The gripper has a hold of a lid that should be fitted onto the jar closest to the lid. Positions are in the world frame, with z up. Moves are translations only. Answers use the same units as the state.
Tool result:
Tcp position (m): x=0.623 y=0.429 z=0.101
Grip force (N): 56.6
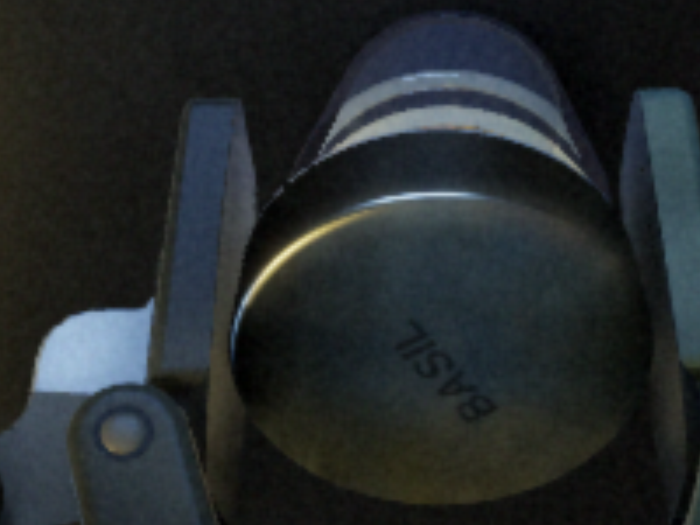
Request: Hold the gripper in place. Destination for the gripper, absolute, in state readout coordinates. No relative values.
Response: x=0.623 y=0.429 z=0.101
